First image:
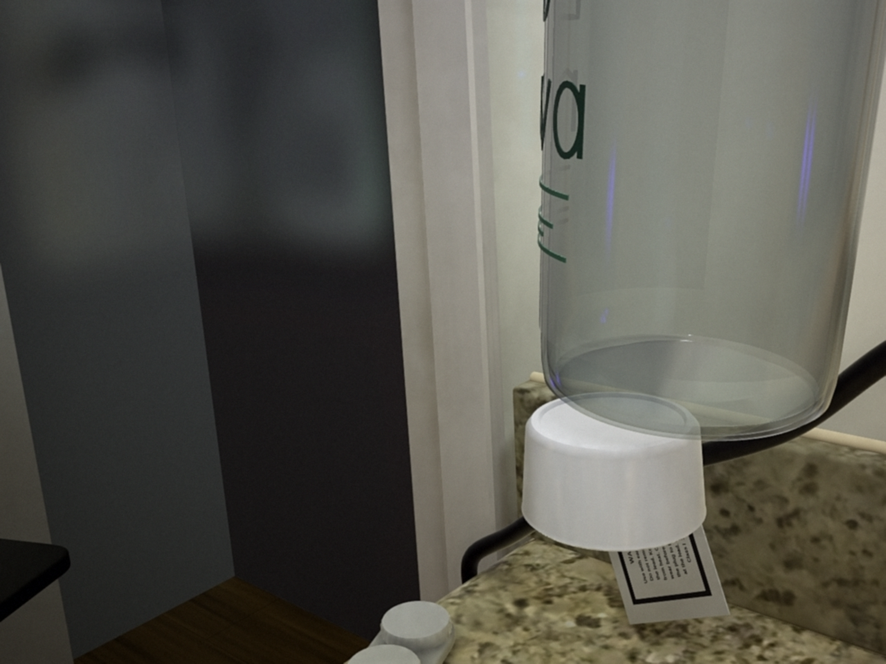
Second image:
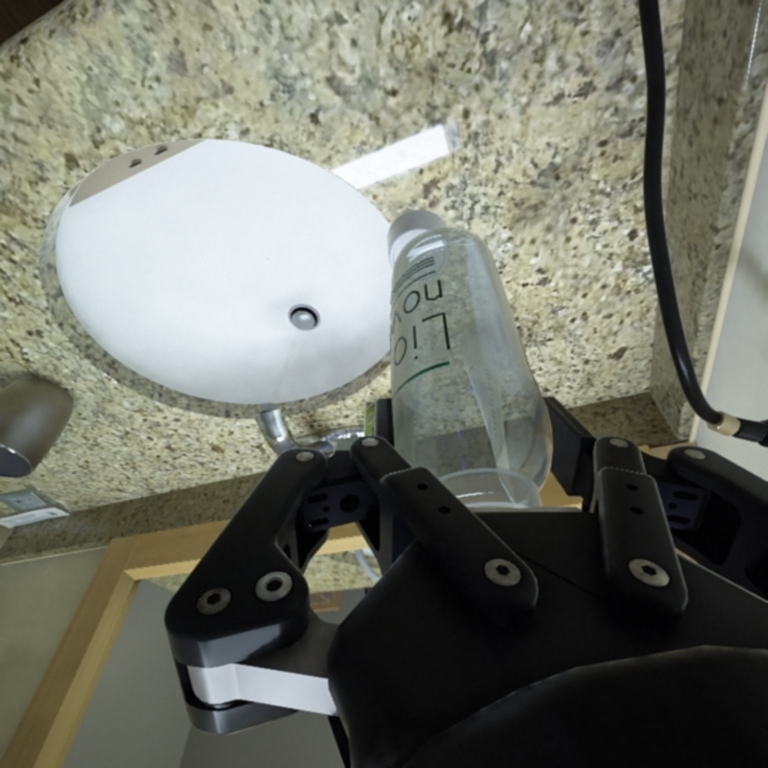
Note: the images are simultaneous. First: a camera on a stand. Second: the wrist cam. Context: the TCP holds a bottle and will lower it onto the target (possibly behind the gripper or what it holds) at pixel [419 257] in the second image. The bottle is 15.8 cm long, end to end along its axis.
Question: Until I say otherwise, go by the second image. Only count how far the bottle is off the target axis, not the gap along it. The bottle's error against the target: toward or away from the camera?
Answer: Away

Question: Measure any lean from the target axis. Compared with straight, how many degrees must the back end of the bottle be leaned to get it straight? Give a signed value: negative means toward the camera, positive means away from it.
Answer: -4°

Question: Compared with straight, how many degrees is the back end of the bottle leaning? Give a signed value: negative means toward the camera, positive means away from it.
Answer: +4°

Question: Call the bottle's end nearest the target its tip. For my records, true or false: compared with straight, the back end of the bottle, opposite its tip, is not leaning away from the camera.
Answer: False

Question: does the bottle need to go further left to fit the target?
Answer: yes

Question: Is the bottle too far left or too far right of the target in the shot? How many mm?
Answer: Right, 11.9 mm

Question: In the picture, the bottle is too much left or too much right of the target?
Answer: Too much right
